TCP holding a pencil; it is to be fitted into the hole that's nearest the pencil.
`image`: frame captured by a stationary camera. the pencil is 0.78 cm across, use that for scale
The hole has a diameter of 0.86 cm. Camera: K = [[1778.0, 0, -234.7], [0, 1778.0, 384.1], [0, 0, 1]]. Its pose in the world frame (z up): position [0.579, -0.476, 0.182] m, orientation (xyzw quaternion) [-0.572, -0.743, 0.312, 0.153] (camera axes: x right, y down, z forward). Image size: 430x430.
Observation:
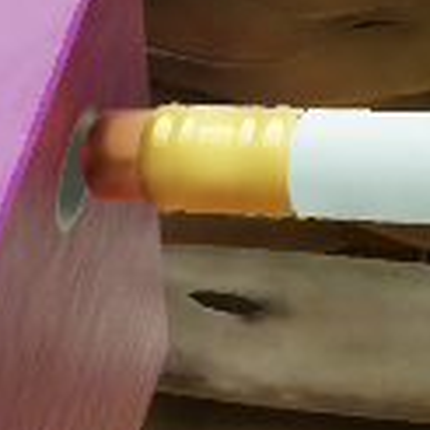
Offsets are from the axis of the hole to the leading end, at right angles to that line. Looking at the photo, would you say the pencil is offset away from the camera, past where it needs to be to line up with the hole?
No
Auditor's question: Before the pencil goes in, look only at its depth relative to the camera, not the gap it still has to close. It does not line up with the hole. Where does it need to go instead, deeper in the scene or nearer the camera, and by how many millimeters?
Deeper in the scene, 3 mm
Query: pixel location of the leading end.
(95, 155)
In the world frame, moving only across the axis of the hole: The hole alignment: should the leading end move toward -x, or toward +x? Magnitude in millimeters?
1 mm -x
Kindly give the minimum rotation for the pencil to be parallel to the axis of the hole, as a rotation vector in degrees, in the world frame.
[-15, 2, 3]
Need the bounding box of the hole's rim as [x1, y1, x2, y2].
[59, 114, 94, 225]
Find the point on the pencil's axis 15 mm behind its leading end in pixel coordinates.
(292, 163)
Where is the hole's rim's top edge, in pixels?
(90, 114)
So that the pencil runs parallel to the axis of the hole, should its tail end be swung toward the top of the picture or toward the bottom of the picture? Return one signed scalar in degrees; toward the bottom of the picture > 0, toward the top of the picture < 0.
8
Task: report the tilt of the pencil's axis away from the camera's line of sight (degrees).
65
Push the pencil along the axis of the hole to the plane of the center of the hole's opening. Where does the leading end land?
(73, 150)
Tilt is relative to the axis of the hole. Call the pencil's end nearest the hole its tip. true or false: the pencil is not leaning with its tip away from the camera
false
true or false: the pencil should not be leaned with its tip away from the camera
true
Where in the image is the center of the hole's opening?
(77, 170)
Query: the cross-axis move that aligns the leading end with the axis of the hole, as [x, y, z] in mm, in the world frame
[-1.0, 0.1, -2.9]
